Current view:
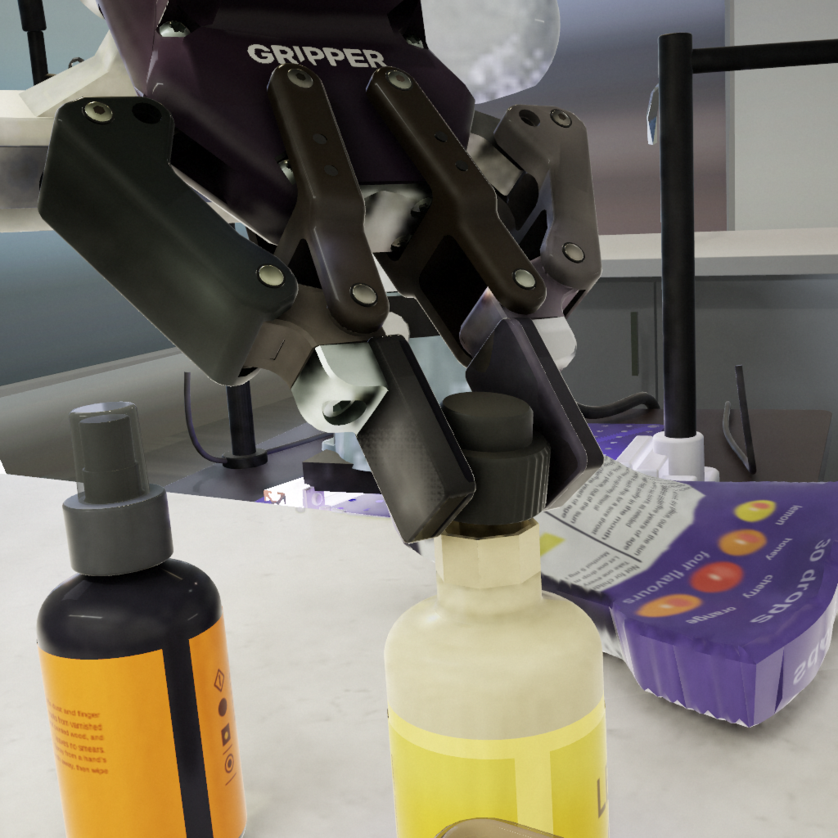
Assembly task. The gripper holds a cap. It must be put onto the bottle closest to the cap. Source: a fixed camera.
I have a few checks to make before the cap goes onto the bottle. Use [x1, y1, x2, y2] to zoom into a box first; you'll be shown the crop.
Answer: [360, 350, 600, 590]
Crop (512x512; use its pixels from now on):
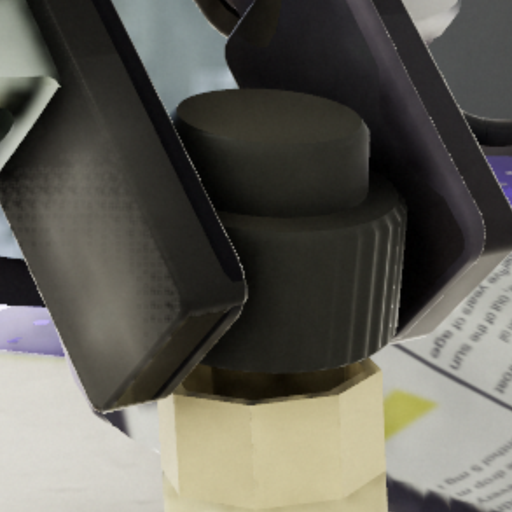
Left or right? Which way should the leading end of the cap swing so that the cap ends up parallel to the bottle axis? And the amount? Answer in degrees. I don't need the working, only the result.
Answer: 7° right
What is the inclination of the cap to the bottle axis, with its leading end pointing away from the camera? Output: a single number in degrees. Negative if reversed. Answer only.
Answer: 6
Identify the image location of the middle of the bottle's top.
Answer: (267, 369)
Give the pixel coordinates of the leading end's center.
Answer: (254, 318)
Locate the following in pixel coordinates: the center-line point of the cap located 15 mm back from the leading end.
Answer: (265, 171)
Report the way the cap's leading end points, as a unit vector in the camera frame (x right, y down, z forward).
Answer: [-0.05, 0.95, 0.30]
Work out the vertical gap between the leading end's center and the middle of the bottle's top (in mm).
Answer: 5.6
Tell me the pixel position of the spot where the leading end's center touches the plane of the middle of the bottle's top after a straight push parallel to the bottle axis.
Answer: (257, 374)
